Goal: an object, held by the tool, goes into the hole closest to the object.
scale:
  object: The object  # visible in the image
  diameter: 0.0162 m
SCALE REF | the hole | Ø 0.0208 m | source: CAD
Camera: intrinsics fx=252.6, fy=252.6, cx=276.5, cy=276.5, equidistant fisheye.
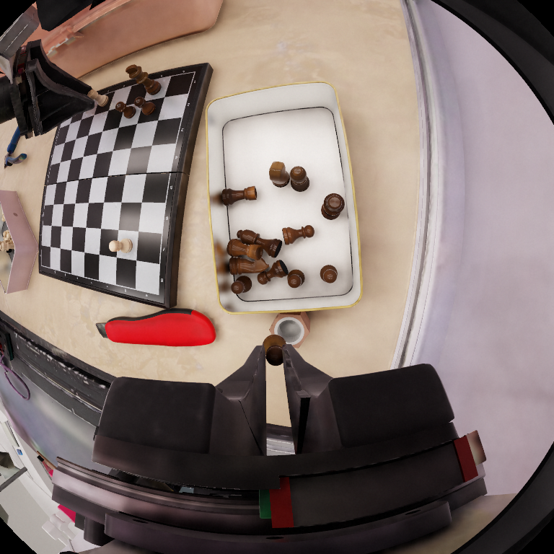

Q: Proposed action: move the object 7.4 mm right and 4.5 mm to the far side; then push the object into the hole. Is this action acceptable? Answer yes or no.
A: No. Tilt the object's back end 9° left and 9° to the far side, pivoting on its leading end. Then make that move, and slide it straight in.
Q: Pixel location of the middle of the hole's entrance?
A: [289, 331]
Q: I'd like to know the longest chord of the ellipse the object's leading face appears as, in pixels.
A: 23
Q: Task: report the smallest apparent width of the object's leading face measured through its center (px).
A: 22
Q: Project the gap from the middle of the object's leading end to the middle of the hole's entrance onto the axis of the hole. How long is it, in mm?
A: 46.7 mm
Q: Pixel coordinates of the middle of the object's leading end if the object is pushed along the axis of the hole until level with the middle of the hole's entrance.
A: [282, 324]
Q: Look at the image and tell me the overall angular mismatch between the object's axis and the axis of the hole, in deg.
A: 12
